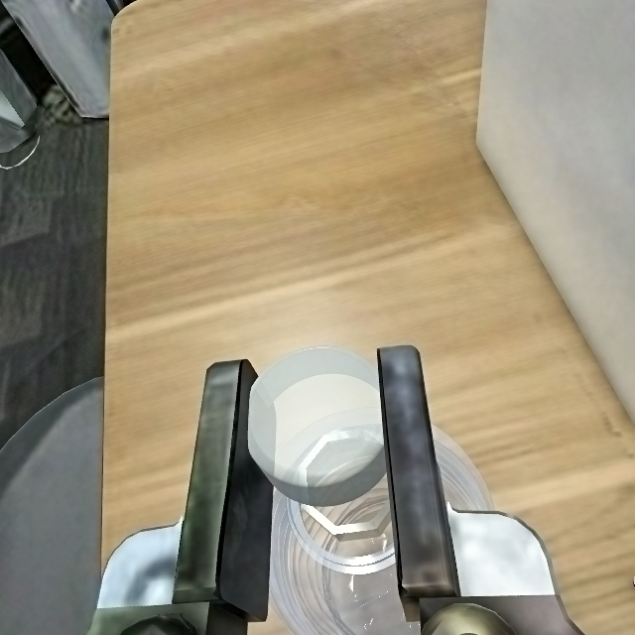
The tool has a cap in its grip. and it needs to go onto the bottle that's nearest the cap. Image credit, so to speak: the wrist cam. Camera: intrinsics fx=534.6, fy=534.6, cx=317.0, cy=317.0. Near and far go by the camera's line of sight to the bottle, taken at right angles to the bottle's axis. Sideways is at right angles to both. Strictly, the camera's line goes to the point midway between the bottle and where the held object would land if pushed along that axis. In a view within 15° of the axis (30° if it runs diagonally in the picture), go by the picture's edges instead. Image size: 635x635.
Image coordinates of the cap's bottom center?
(326, 435)
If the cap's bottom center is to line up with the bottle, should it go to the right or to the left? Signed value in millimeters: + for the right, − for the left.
0.0
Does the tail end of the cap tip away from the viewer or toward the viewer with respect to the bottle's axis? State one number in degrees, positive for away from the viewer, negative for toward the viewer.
4
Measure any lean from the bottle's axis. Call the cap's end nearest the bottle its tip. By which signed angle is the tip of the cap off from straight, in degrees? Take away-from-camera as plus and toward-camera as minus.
-4°
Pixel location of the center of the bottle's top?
(348, 479)
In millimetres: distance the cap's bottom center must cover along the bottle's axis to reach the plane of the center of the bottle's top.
10.6 mm
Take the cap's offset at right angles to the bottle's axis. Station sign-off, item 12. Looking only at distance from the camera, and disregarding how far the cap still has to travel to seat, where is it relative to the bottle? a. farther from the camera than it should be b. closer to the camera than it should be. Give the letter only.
a
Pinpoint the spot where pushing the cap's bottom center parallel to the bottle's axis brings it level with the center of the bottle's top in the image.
(335, 453)
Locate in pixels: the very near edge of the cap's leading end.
(358, 498)
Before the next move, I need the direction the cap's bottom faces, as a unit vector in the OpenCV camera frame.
[0.18, 0.59, 0.79]
